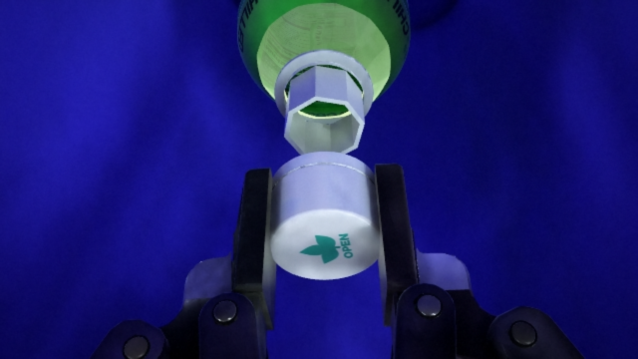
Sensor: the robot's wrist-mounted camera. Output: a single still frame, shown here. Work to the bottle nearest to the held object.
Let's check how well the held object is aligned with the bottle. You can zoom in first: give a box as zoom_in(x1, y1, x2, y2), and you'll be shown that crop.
zoom_in(190, 30, 420, 260)
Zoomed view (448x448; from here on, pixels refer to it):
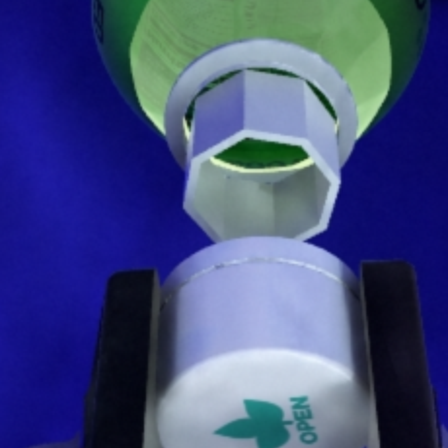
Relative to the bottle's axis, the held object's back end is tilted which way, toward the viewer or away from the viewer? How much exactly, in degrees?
5° away
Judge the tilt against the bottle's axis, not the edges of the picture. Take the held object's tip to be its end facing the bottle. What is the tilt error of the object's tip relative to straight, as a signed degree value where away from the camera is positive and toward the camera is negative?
-5°
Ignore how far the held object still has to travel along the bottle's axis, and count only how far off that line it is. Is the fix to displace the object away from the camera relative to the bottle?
No
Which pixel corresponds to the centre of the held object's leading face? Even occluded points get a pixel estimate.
(261, 309)
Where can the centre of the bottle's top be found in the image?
(261, 194)
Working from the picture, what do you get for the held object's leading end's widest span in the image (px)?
208
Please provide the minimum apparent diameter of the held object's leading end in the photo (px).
140
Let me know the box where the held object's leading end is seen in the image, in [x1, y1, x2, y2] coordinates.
[157, 234, 364, 374]
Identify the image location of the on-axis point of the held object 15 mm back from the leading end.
(264, 391)
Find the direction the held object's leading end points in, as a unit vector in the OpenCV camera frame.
[-0.02, -0.73, 0.69]
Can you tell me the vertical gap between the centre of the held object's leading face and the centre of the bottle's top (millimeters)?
21.2
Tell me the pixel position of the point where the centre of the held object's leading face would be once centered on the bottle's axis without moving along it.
(262, 286)
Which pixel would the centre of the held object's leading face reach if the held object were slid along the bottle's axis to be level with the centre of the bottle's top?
(260, 216)
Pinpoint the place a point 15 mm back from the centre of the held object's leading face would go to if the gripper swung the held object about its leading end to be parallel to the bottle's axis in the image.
(262, 385)
